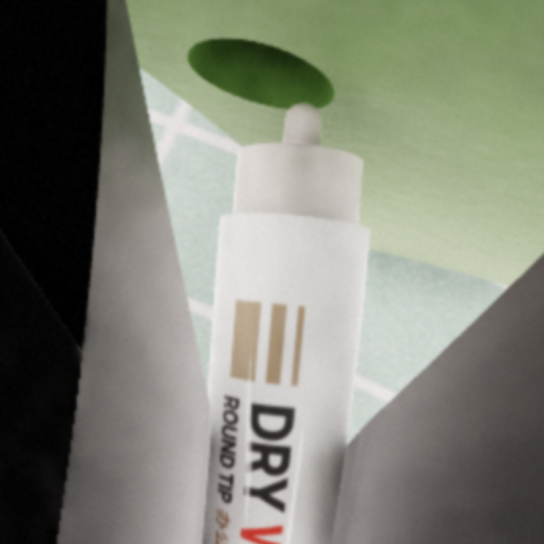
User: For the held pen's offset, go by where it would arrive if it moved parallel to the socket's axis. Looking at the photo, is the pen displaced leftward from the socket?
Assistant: No

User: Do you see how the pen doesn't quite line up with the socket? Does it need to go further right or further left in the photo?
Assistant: It needs to go further left.

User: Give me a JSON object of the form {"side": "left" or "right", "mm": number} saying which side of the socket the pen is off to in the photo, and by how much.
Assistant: {"side": "right", "mm": 5.4}

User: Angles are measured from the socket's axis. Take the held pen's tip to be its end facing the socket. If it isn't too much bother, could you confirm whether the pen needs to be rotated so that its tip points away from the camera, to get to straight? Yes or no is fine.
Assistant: Yes

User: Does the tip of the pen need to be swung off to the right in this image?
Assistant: Yes.

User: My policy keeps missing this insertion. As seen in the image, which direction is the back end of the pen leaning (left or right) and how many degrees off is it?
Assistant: Right, 12.5 degrees

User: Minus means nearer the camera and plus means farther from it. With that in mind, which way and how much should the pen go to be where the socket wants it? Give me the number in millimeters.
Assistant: +2.8 mm

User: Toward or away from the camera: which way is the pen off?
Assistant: Toward the camera

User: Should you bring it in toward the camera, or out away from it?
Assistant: Out away from it
